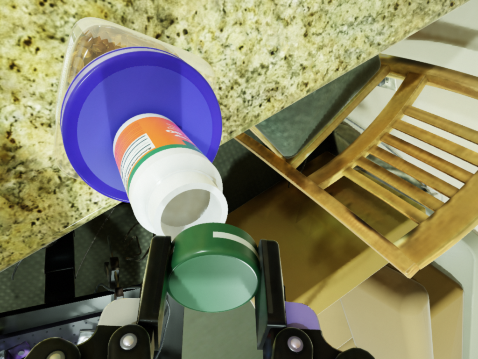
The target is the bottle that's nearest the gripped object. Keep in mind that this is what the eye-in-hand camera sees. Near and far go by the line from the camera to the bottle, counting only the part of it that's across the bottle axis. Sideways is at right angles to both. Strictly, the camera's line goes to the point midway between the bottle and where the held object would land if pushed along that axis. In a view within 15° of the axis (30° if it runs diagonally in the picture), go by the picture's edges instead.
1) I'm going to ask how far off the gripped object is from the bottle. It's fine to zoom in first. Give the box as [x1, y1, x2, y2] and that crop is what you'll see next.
[90, 110, 290, 310]
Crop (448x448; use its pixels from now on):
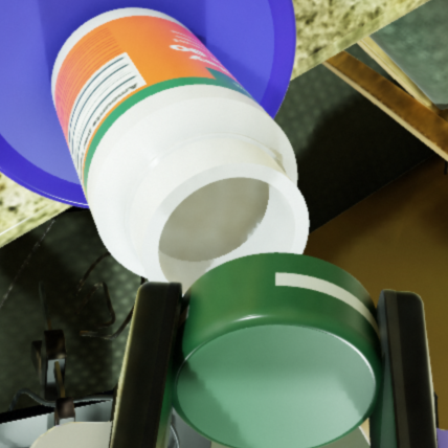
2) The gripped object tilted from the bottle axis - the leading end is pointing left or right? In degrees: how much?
Right, 23.1 degrees
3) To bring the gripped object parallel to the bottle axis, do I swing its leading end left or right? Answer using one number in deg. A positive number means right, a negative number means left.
-23.1
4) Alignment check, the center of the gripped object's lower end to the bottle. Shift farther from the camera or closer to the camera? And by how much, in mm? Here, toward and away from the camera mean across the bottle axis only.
Closer, 2.8 mm
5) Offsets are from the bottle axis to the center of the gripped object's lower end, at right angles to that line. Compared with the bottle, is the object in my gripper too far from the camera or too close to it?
It's too far from the camera.
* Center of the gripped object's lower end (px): [277, 327]
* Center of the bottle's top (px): [229, 241]
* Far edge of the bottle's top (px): [263, 298]
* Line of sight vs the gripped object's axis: 47.2 degrees
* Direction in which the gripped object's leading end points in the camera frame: [-0.05, -0.57, 0.82]
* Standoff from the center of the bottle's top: 28.2 mm
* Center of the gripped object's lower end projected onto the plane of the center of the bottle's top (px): [231, 251]
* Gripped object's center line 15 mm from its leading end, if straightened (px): [307, 378]
